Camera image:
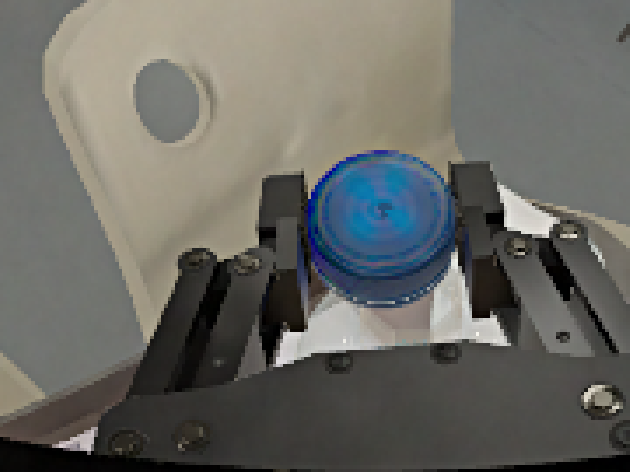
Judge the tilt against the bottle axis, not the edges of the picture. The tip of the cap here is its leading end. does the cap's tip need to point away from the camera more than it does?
no
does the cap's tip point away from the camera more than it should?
yes
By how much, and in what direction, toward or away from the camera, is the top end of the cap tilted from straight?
7° toward the camera
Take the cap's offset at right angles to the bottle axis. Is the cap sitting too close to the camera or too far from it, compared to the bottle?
Too close
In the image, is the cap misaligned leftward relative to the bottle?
Yes
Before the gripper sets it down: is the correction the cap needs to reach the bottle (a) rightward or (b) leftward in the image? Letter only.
a
